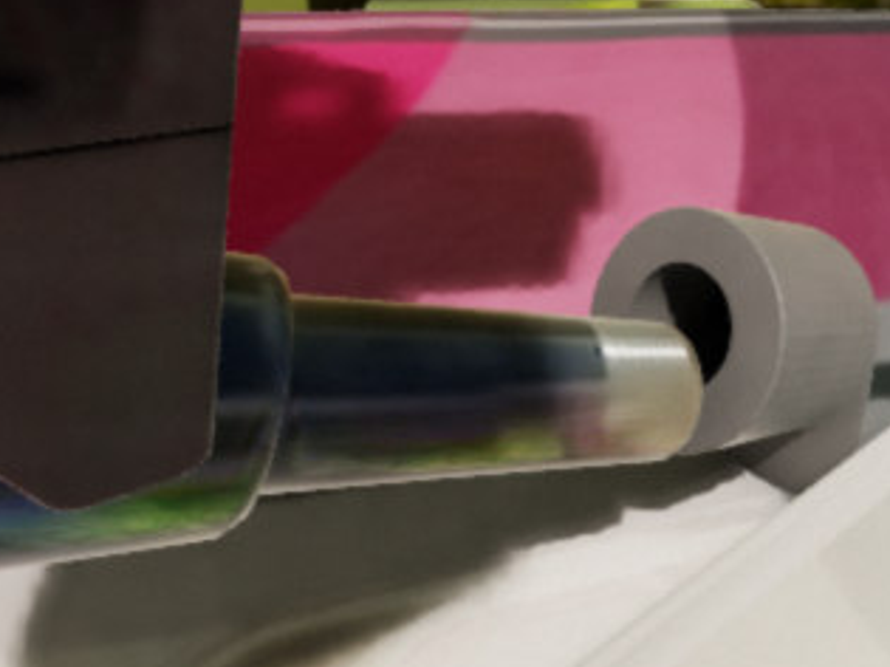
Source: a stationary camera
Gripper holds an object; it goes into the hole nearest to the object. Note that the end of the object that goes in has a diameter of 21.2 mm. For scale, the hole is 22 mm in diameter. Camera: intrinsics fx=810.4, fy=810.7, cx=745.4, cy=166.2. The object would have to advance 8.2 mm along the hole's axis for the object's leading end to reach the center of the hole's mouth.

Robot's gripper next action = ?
Swing the object's tail end 5° down in the image and 14° closer to the camera, pivoting on its leading end. Shift the object 10 mm up in the image and 3 mm farther from the camera. Then guide it straight in.
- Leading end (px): (663, 389)
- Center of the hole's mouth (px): (677, 327)
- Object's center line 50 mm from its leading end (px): (324, 388)
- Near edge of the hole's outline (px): (731, 321)
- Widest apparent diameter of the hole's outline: 132 px
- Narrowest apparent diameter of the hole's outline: 103 px
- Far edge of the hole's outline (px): (628, 332)
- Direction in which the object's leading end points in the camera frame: [0.73, 0.18, 0.66]
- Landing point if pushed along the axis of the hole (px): (693, 385)
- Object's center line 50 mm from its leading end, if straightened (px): (371, 429)
